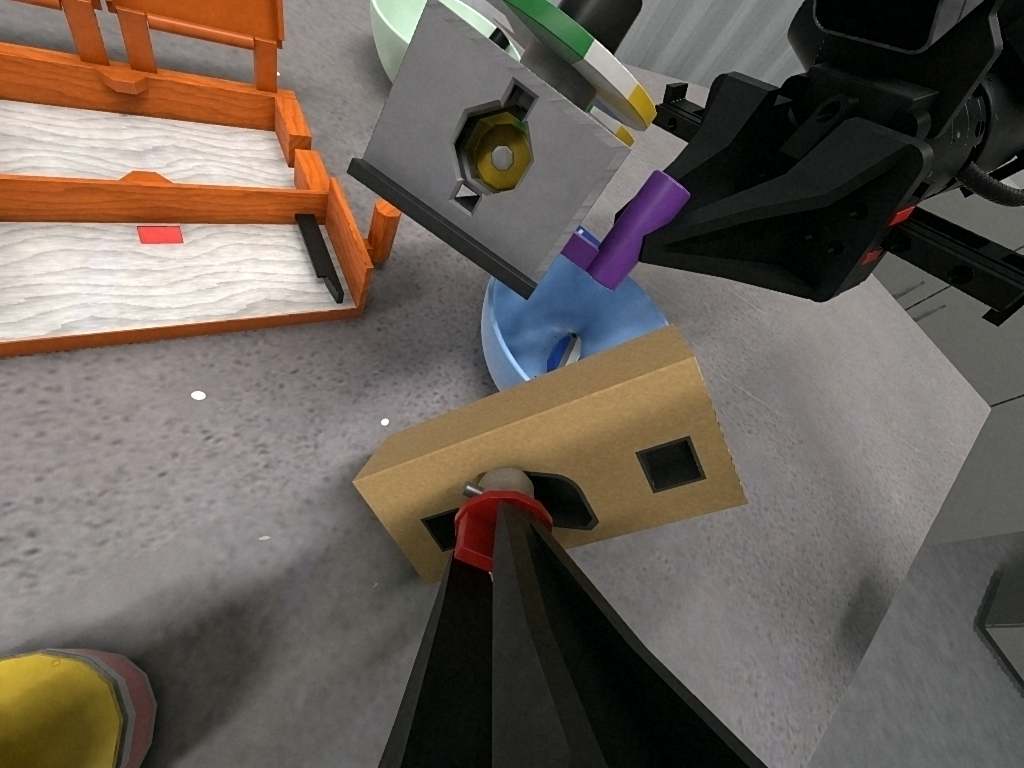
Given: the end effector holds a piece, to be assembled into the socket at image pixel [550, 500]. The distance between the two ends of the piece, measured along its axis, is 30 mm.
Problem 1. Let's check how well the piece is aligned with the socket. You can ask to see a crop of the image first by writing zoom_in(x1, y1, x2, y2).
zoom_in(370, 340, 680, 650)
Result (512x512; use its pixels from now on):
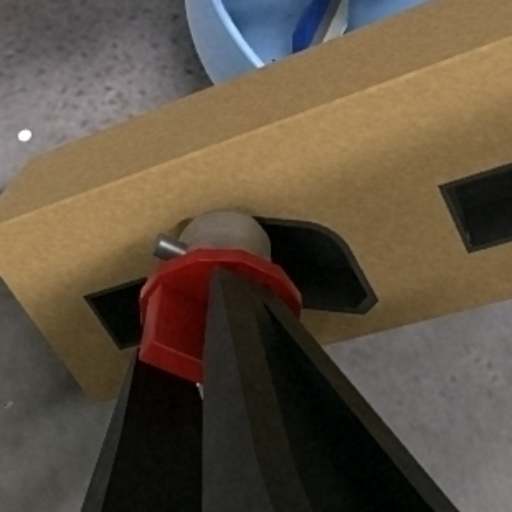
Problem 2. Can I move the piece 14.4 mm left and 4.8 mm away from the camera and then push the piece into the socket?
No. That move goes the wrong way. Swing the piece's tail end 7 deg left and 5 deg toward the camera, pivoting on its leading end. Shift the piece 14.4 mm right and 4.8 mm away from the camera. Then guide it straight in.
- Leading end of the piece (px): [225, 236]
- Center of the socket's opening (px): [298, 265]
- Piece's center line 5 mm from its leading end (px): [224, 256]
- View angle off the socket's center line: 40 deg
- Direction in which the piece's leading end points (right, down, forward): [0.03, -0.51, 0.86]
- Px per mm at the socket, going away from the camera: 4.2
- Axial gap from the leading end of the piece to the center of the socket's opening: 1.9 mm
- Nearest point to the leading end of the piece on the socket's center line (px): [298, 272]
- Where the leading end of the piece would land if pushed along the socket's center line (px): [226, 230]
